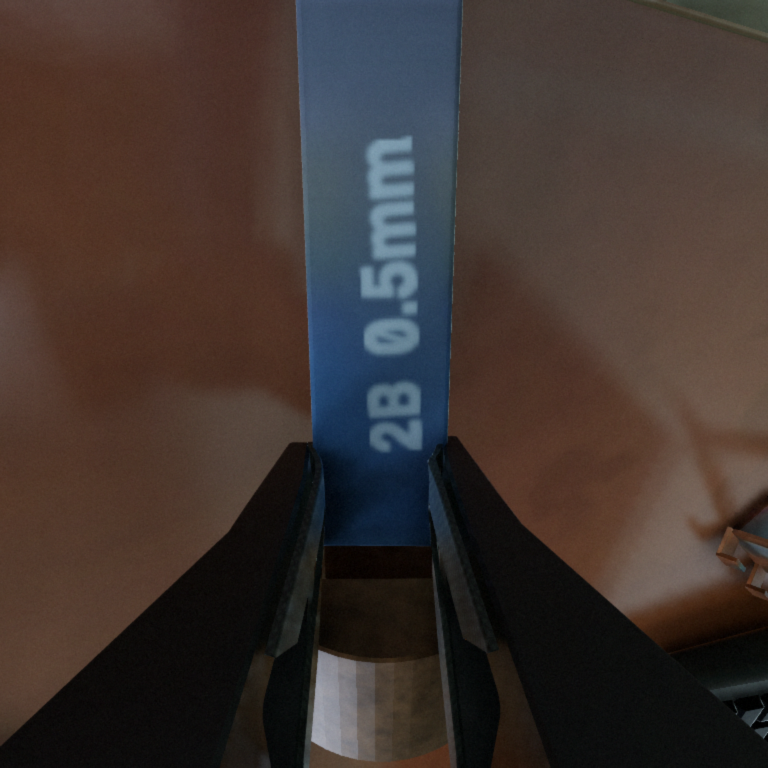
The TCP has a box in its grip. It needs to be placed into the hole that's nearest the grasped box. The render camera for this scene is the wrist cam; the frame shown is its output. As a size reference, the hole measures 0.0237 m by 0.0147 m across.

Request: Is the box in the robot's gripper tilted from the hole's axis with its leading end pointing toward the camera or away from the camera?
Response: toward
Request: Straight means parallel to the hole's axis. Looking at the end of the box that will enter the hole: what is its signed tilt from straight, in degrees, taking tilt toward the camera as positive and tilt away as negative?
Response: 13.5°
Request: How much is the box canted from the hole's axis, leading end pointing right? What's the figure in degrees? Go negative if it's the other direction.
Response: 0.6
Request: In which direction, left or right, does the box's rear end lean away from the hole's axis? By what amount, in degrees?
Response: 0.6 degrees left
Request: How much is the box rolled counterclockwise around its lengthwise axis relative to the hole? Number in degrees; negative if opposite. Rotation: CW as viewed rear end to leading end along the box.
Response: -1.4
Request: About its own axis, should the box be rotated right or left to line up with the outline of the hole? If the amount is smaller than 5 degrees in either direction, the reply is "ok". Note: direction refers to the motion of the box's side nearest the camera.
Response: ok
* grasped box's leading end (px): (380, 526)
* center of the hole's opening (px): (382, 548)
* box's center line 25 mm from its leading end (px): (380, 404)
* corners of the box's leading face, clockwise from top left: (322, 506), (439, 507), (444, 548), (316, 547)
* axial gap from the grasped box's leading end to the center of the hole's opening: 6 mm
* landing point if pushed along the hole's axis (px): (380, 549)
